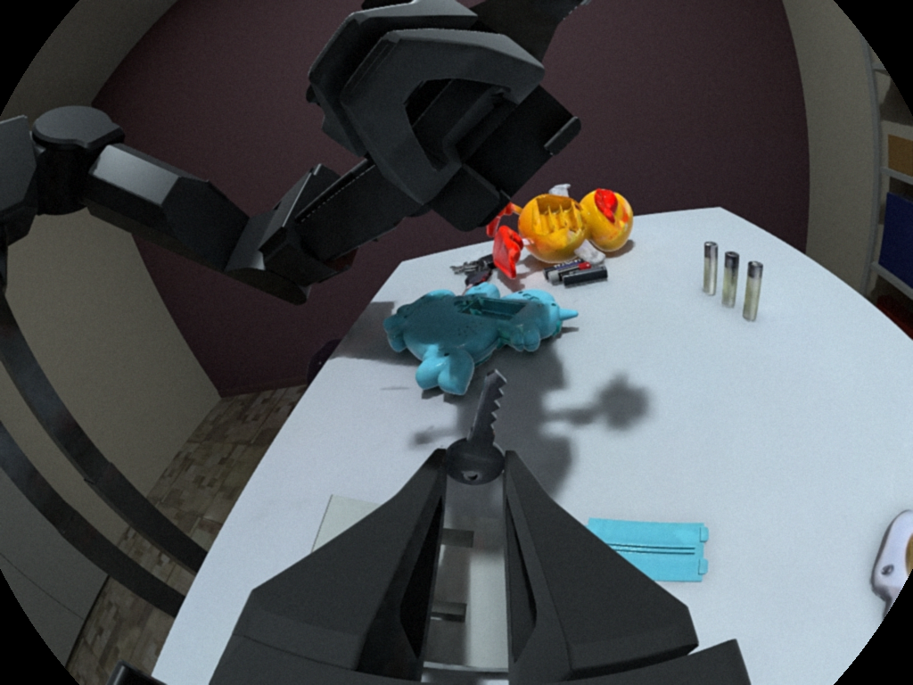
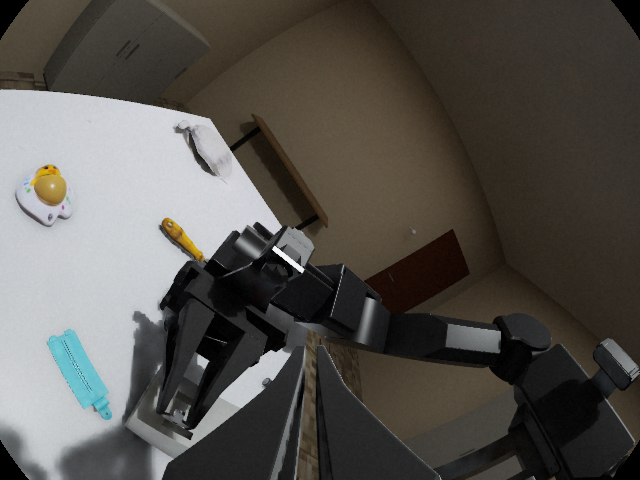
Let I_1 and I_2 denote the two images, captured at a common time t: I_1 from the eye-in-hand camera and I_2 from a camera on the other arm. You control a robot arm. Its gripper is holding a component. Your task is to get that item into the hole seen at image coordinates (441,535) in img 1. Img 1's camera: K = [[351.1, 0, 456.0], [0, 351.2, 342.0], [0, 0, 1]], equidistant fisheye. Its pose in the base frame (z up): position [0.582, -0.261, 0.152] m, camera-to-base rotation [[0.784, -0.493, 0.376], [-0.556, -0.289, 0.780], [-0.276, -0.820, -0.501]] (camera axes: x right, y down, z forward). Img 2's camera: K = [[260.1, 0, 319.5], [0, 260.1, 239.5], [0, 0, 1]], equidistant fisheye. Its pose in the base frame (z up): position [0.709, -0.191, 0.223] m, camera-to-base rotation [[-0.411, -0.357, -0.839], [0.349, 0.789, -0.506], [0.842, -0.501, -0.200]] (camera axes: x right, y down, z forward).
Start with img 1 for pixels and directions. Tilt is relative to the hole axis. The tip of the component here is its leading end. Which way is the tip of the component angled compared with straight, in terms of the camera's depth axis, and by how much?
Toward the camera, 14°

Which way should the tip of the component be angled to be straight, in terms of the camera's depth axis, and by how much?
Away from the camera, 14°

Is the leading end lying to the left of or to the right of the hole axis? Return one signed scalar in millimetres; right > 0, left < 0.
8.0

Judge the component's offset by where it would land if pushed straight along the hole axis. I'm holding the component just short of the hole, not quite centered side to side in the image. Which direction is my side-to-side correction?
Leftward.

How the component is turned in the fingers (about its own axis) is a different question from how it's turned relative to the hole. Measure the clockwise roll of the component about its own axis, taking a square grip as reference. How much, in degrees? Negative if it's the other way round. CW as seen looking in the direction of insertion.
-1

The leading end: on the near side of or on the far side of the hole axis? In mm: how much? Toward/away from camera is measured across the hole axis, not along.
far side, 8.0 mm

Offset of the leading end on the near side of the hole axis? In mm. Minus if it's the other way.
-8.0
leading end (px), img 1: (468, 482)
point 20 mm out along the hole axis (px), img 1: (441, 513)
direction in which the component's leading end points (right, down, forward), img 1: [-0.16, 0.91, 0.37]
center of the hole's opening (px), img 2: (177, 429)
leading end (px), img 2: (174, 422)
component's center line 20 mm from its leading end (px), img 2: (177, 418)
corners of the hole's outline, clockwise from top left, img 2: (165, 417), (193, 433), (190, 440), (161, 425)
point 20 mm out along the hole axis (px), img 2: (185, 422)
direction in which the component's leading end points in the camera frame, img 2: [-0.53, 0.69, 0.49]
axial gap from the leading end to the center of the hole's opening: 29.1 mm
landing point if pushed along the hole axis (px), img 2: (165, 432)
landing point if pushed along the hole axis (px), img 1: (463, 519)

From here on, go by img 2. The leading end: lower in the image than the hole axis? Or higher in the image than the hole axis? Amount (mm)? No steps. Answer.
lower, 8.4 mm

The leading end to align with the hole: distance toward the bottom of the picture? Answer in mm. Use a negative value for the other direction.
-8.4
